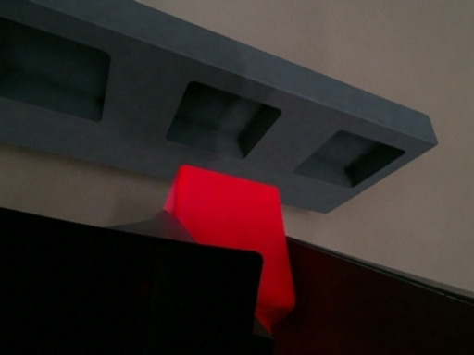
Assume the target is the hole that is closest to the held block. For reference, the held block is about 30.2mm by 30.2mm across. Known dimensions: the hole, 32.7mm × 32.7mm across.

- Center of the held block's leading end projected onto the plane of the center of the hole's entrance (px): [219, 129]

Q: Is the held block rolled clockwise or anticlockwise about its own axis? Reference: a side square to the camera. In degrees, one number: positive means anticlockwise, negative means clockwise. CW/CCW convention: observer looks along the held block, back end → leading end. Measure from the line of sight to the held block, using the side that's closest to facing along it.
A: -19

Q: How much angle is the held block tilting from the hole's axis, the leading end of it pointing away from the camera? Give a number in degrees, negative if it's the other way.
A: 13

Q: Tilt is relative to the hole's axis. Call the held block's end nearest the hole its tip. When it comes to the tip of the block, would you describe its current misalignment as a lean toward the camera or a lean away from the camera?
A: Away
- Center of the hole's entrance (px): [220, 125]
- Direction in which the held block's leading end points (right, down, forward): [-0.04, -0.72, 0.69]

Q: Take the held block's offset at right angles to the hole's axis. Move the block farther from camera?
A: No

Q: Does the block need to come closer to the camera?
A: Yes.
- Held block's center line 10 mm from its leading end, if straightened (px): [213, 237]
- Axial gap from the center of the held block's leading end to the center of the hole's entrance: 31.3 mm

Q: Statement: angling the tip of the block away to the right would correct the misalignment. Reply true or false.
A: true

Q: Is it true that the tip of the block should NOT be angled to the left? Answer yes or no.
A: yes
